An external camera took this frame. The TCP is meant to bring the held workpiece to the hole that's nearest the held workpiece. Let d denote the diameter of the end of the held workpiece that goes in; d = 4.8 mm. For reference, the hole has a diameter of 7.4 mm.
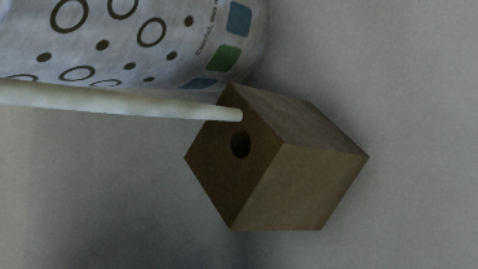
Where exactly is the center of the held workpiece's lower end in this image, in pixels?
(239,115)
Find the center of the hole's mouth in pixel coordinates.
(240,144)
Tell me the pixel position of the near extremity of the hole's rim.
(251,146)
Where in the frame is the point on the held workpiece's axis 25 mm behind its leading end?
(166,107)
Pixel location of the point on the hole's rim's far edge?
(230,142)
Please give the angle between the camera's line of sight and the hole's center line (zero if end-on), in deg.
41
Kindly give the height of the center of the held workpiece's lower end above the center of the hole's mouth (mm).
3.3
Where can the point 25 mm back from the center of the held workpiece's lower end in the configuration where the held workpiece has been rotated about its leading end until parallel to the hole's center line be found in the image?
(172,102)
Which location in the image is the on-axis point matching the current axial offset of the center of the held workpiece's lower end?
(232,142)
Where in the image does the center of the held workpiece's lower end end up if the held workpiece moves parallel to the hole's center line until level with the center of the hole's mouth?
(247,116)
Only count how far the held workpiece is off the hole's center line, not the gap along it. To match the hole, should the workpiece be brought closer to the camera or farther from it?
Farther
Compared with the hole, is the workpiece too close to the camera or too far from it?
Too close
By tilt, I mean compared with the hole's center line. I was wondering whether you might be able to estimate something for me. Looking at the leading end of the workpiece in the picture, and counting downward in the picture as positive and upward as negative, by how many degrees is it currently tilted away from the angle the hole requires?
-3°
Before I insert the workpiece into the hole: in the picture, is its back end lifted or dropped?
Dropped
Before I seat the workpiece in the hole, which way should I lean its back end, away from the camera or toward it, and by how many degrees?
Toward the camera, by 5 degrees.
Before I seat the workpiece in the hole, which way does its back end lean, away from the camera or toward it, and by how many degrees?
Away from the camera, by 5 degrees.
